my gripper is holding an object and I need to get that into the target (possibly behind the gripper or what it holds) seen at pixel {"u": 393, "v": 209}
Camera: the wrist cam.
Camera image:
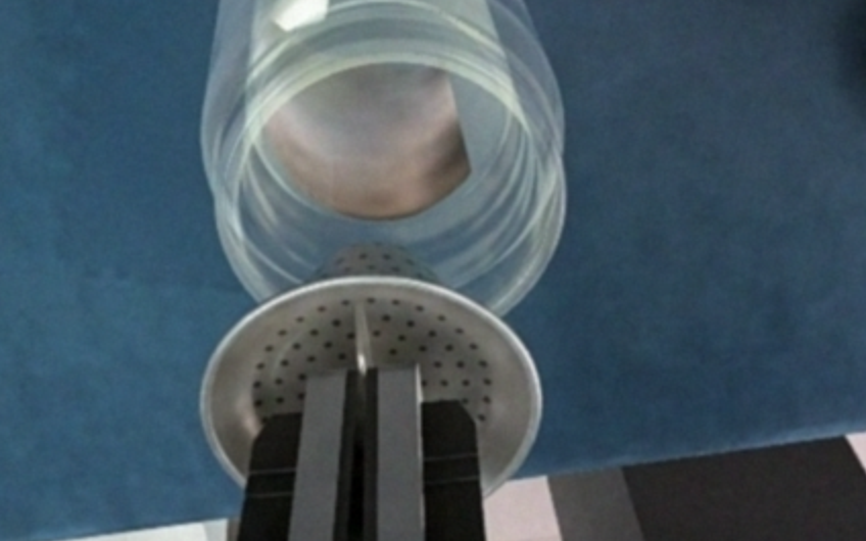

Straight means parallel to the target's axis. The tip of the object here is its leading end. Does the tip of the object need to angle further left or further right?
Further left

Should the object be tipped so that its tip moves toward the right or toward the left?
Its tip should move toward the left.

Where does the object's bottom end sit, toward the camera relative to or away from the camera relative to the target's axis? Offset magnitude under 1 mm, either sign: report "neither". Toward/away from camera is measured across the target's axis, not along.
Away

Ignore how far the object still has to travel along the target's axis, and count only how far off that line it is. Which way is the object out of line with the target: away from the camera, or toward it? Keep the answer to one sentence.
It is out of line away from the camera.

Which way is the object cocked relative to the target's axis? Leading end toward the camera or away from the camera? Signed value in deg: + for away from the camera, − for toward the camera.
-5

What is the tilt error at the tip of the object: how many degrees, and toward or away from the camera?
5° toward the camera

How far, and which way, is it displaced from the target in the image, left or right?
4.3 mm left

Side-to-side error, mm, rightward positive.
-4.3 mm

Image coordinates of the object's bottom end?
(374, 295)

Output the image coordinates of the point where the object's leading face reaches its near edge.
(368, 238)

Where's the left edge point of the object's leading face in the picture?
(305, 300)

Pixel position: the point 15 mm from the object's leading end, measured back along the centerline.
(373, 357)

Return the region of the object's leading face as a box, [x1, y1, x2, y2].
[305, 238, 444, 349]

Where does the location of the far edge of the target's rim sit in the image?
(406, 340)

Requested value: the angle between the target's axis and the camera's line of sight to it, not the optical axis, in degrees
27 degrees

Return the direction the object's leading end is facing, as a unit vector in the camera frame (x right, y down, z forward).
[-0.06, -0.59, 0.81]

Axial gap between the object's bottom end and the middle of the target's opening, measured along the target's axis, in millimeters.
11.7 mm

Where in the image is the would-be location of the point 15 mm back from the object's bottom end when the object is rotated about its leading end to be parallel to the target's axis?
(379, 349)

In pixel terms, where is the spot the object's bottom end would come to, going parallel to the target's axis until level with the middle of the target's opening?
(371, 258)
